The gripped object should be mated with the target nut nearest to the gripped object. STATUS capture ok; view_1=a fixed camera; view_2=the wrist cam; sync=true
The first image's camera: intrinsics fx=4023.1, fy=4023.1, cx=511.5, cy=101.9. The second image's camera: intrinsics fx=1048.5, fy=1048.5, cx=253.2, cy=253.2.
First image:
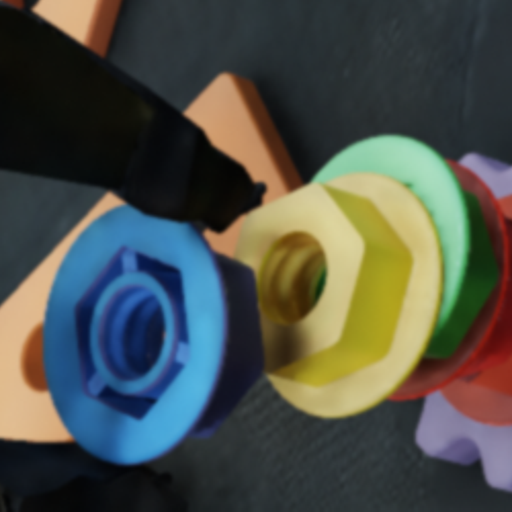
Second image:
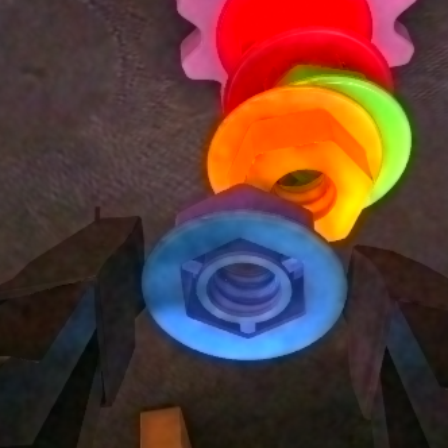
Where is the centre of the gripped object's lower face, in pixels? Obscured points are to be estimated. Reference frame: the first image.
[197, 339]
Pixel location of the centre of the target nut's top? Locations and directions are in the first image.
[291, 277]
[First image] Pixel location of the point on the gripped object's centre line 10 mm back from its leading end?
[143, 333]
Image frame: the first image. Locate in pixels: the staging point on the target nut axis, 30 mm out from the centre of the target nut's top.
[135, 231]
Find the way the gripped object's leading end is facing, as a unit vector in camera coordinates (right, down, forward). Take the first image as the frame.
[0.66, 0.12, 0.74]
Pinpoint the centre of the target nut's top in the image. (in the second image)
[303, 198]
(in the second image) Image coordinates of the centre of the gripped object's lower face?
[246, 242]
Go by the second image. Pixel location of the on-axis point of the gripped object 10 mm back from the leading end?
[244, 281]
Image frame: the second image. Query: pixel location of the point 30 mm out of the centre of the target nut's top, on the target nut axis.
[325, 310]
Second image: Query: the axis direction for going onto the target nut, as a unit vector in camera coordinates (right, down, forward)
[-0.09, -0.65, 0.75]
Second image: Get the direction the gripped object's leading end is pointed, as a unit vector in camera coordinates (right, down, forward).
[0.03, -0.67, 0.74]
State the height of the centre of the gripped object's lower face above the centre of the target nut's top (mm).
11.9 mm
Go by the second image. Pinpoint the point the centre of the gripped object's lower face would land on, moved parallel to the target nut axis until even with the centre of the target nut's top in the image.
[241, 201]
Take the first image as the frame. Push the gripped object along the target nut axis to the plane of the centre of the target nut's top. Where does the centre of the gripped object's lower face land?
[258, 355]
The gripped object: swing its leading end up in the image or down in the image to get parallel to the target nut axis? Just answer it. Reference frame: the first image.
Down
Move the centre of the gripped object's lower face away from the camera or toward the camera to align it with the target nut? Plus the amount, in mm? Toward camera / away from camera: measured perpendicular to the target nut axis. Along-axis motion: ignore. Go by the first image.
Toward, 1.9 mm
